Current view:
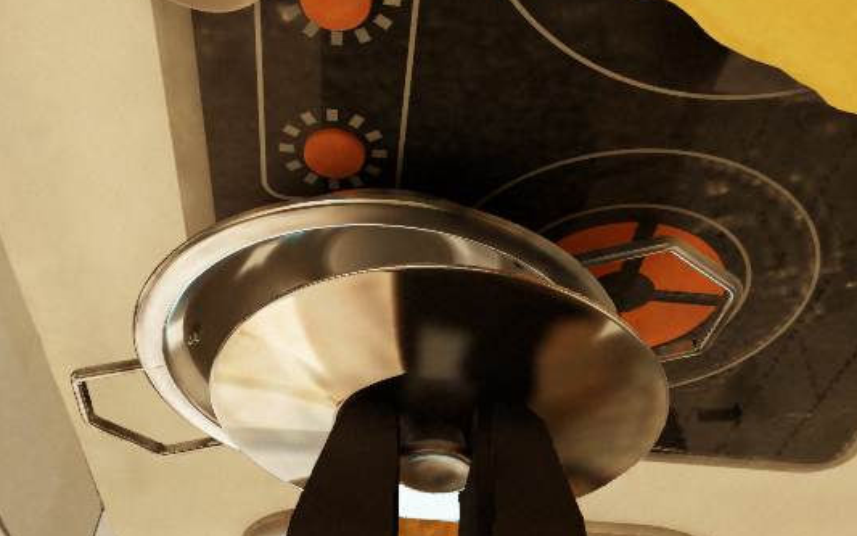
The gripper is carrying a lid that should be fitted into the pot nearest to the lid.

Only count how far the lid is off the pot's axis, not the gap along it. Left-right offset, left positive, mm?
-11.6 mm
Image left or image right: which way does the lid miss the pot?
Image right
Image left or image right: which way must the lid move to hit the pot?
Image left
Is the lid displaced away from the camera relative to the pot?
No
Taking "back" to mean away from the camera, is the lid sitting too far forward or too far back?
too far forward
